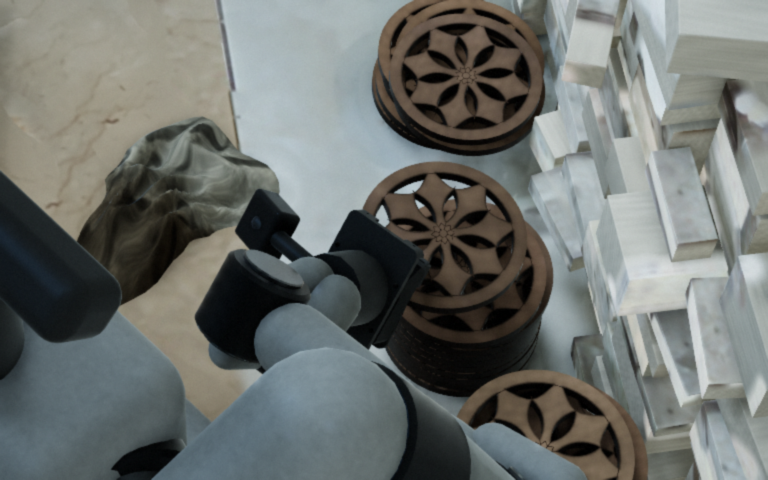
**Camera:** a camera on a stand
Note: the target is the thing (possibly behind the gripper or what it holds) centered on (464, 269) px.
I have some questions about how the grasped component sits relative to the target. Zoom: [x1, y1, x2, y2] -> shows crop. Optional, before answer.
[270, 60, 640, 430]
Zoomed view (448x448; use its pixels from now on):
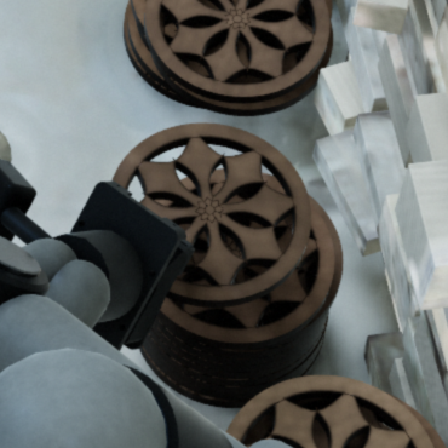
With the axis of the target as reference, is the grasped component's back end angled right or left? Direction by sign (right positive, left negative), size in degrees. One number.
+2
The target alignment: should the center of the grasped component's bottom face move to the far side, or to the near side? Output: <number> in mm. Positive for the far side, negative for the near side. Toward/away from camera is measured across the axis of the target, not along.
-3
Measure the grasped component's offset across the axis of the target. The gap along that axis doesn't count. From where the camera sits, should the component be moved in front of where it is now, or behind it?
in front
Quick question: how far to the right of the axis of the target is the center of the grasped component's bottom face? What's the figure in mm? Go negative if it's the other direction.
-22
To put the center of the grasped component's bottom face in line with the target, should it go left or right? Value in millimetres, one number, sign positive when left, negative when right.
-22
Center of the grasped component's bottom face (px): (208, 217)
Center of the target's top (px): (234, 253)
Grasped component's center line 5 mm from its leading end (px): (208, 213)
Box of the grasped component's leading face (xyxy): [106, 130, 309, 307]
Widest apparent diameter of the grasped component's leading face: 204 px
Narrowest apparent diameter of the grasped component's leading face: 175 px
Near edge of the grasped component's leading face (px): (191, 305)
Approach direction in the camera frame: [-0.07, 0.51, 0.86]
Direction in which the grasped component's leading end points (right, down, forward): [-0.09, 0.50, 0.86]
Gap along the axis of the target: 36 mm
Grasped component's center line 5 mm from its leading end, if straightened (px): (208, 213)
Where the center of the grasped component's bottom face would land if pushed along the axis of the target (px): (203, 243)
